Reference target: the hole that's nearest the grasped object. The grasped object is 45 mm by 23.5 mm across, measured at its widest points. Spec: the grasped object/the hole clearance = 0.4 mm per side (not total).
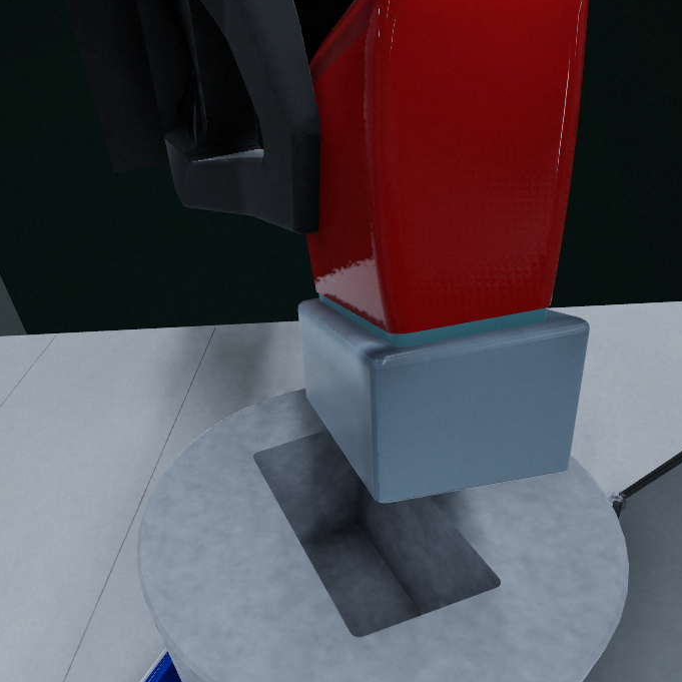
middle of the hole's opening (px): (358, 509)
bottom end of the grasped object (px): (407, 425)
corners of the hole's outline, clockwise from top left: (251, 454), (360, 418), (504, 584), (354, 639)
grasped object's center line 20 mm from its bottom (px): (406, 290)

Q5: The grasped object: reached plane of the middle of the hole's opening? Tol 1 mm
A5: no
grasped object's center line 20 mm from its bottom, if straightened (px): (420, 303)
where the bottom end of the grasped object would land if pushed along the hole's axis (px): (399, 496)

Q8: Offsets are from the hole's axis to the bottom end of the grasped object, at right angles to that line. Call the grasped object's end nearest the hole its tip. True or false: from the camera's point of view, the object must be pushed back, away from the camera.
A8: False

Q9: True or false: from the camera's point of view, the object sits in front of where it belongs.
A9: False

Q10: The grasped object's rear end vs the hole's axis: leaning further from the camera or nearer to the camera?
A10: further

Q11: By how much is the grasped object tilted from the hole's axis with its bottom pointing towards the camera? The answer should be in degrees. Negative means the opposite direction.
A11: 16

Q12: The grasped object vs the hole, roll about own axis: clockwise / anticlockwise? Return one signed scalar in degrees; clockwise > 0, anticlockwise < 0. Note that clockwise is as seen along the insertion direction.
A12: 11

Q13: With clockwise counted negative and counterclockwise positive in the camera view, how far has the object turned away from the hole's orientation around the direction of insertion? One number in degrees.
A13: -11°

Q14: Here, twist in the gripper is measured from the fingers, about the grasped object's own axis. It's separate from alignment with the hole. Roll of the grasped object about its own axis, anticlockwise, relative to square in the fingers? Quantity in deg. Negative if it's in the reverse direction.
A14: 3

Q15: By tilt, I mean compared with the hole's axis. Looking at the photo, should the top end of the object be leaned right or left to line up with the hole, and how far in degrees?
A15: Right, 5°

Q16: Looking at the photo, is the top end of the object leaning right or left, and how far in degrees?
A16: Left, 5°
